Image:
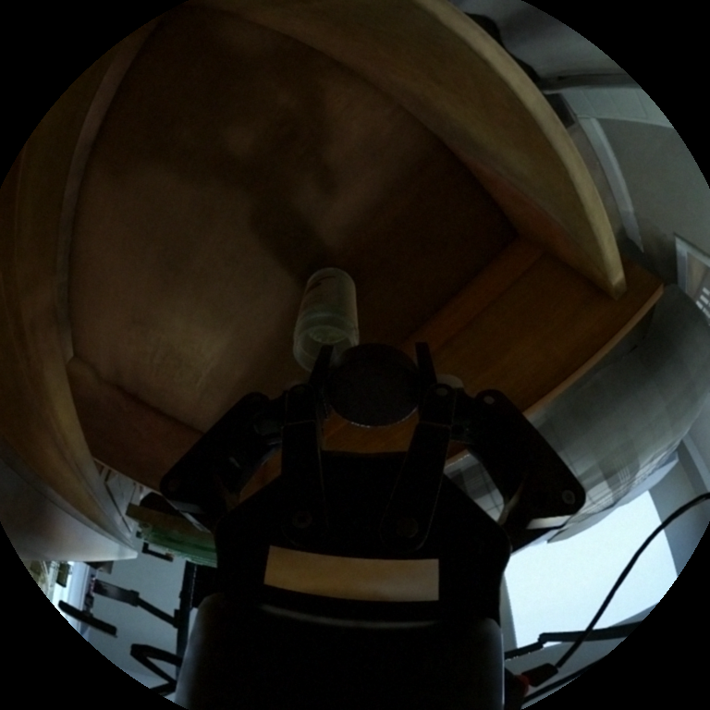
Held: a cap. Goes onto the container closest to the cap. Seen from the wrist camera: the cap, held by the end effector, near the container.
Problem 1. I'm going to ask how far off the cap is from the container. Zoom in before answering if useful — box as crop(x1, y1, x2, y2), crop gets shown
crop(250, 190, 530, 470)
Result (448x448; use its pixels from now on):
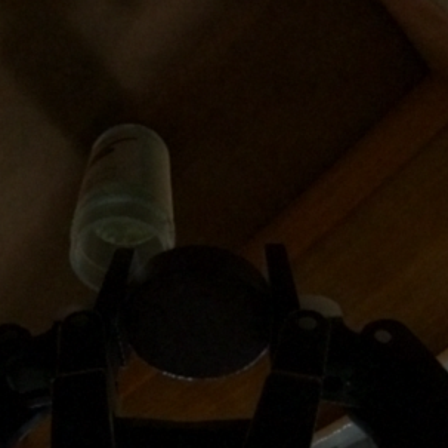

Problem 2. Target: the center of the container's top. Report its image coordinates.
(120, 259)

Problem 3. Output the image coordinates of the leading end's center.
(199, 304)

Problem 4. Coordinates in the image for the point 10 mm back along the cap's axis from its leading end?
(197, 327)

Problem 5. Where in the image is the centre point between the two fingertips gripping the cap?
(201, 267)

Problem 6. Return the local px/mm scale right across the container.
2.7

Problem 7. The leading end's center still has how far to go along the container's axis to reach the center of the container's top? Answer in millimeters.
32.7 mm

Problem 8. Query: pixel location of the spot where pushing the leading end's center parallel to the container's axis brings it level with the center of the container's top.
(190, 240)

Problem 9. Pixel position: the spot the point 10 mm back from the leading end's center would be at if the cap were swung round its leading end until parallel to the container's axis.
(202, 329)

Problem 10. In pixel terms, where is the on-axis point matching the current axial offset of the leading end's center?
(116, 325)

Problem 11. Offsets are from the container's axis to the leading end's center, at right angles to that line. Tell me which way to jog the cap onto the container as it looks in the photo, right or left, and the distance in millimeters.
Left, 25.9 millimeters

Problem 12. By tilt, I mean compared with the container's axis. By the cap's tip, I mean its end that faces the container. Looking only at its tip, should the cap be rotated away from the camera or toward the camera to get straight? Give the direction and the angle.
Toward the camera, 4°

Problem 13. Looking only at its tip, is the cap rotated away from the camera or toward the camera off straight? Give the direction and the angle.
Away from the camera, 4°

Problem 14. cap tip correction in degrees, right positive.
-8

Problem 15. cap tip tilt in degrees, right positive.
8

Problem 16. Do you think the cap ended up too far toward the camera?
Yes
